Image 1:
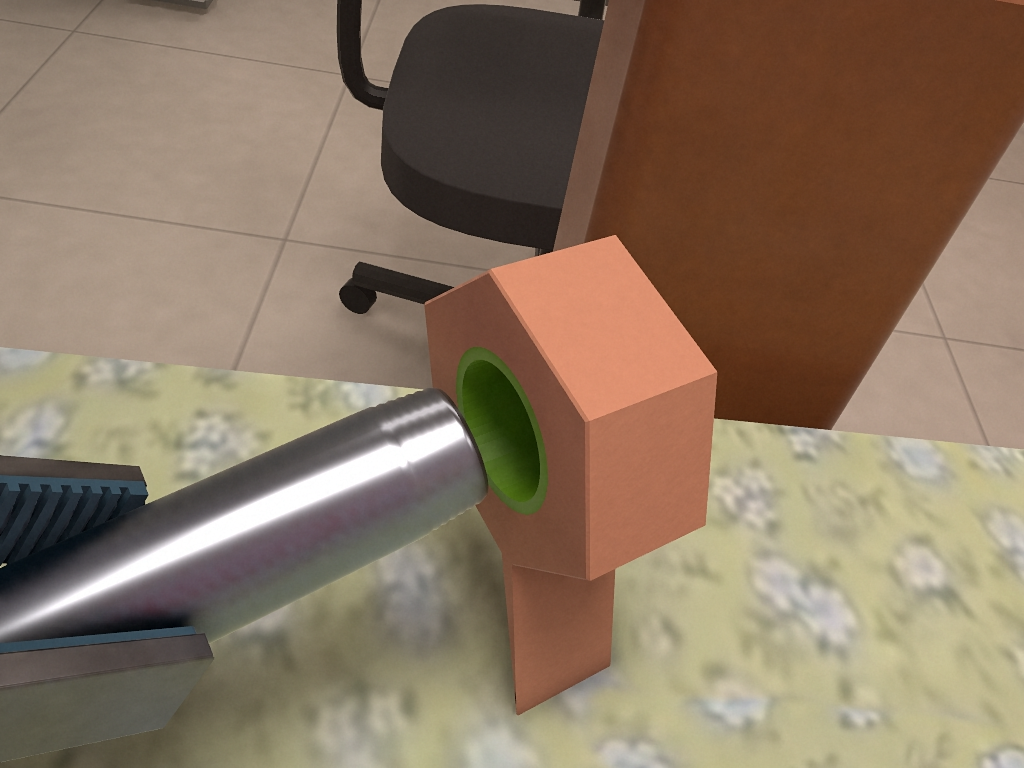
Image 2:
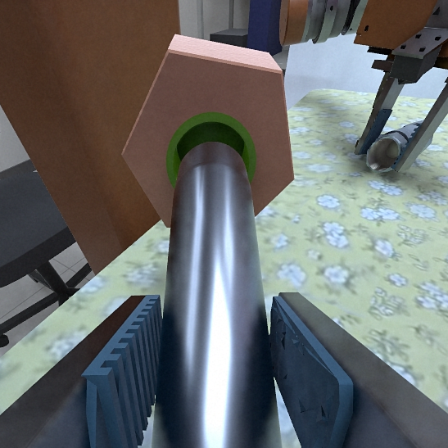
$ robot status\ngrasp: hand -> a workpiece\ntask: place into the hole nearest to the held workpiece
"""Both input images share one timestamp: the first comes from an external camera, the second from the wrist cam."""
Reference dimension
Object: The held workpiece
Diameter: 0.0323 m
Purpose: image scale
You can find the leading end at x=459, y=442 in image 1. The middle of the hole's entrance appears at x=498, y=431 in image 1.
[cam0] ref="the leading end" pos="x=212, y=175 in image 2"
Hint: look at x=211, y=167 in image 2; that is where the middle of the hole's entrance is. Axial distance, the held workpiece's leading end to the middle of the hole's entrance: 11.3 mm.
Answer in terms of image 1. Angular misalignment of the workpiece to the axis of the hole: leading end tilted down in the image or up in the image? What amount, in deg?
Up, 5 degrees
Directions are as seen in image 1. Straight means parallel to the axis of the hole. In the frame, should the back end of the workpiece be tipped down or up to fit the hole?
up
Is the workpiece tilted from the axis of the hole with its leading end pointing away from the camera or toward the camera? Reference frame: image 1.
Toward
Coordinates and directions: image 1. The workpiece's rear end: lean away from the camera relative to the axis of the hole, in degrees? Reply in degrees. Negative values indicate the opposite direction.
+8
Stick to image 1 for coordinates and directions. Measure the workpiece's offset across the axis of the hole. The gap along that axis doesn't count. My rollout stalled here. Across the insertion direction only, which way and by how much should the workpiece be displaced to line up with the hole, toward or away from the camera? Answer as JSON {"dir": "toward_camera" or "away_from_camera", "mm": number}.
{"dir": "away_from_camera", "mm": 1.7}
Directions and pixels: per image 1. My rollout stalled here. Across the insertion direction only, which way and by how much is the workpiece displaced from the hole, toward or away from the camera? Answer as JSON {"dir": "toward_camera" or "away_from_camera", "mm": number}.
{"dir": "toward_camera", "mm": 1.7}
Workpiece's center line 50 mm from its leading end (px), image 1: x=257, y=536
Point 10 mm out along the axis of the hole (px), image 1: x=462, y=444
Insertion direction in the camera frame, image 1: [0.85, -0.29, 0.44]
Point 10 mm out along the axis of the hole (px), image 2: x=211, y=178
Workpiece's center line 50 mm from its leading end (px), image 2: x=213, y=265
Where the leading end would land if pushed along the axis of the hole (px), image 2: x=211, y=163
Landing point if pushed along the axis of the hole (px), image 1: x=500, y=427
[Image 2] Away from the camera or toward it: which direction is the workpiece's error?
Toward the camera.
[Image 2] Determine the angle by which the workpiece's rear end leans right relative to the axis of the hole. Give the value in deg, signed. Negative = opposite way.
-1
